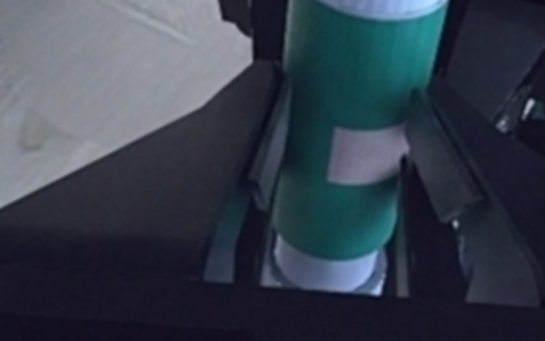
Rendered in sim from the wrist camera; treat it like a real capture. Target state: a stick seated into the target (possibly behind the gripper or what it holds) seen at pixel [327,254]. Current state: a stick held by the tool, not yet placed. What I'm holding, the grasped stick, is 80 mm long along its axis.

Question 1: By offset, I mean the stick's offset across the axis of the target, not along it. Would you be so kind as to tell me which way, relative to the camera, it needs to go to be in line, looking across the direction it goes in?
Away from the camera
